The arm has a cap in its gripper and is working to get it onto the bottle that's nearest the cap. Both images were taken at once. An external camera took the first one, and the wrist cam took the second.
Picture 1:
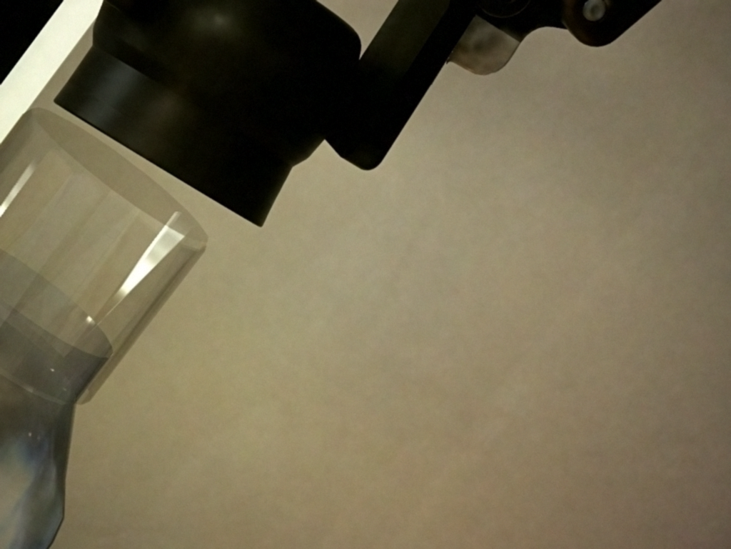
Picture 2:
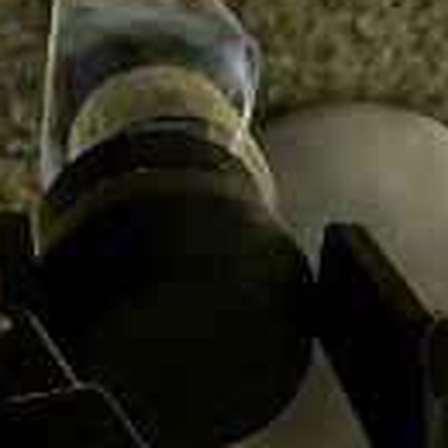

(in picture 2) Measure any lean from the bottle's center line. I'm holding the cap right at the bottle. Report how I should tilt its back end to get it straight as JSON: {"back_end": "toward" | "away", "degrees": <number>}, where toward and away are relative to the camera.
{"back_end": "toward", "degrees": 10}
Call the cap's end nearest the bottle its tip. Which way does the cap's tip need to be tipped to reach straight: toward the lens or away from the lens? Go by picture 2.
Away from the lens, by 10°.
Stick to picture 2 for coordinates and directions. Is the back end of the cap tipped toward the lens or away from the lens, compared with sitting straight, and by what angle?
Away from the lens, 10°
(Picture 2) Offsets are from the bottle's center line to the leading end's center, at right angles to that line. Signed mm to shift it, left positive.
-5 mm
